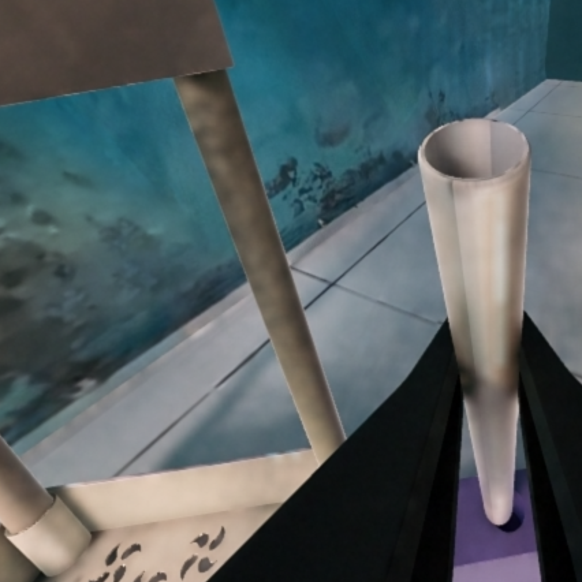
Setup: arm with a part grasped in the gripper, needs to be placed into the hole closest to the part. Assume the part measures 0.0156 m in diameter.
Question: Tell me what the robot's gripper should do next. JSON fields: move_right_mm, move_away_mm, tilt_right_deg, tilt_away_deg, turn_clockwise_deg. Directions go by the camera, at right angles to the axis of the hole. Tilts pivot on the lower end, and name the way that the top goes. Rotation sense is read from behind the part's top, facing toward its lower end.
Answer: {"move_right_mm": 5.1, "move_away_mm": 1.4, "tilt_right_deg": 1, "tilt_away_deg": 14, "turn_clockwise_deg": 0}
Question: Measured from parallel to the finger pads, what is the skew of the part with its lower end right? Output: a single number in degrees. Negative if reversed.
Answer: 0.3
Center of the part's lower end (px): (498, 505)
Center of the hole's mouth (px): (507, 508)
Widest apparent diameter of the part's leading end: 38 px
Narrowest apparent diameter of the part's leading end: 28 px
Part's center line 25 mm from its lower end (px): (497, 495)
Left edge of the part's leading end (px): (484, 502)
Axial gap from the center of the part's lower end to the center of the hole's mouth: 5.4 mm
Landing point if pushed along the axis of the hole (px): (498, 510)
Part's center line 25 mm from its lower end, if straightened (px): (499, 480)
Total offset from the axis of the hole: 5.3 mm
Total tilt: 14.0°
